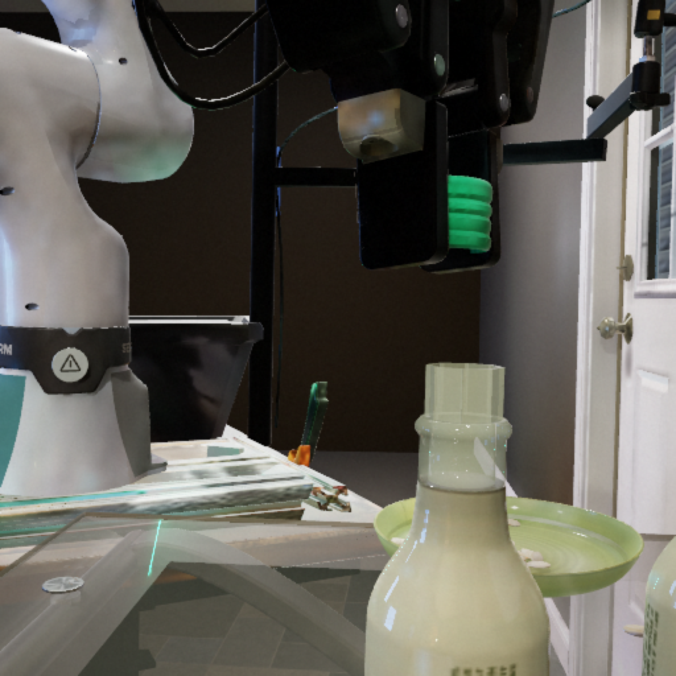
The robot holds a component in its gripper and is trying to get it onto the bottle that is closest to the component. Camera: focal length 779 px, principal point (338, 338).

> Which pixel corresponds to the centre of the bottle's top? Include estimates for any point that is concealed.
(464, 365)
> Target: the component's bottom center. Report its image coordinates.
(439, 250)
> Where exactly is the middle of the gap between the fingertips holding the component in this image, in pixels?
(430, 264)
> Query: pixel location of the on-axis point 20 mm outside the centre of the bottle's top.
(467, 289)
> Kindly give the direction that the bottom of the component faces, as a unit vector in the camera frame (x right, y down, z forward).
[-0.03, 1.00, 0.05]
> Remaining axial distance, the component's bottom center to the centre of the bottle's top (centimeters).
2.99 cm
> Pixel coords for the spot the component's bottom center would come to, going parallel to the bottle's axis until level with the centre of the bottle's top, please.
(436, 365)
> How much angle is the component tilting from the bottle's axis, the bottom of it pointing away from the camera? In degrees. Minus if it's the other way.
0
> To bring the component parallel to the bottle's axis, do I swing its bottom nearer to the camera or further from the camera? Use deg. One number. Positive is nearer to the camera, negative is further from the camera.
0
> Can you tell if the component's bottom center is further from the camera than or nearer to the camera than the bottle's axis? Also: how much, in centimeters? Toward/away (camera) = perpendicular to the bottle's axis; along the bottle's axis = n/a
Unclear from this view: somewhere between 0.60 cm nearer and 1.30 cm further. I'd look again from closer, or from another side.
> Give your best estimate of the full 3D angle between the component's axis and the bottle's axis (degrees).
1°
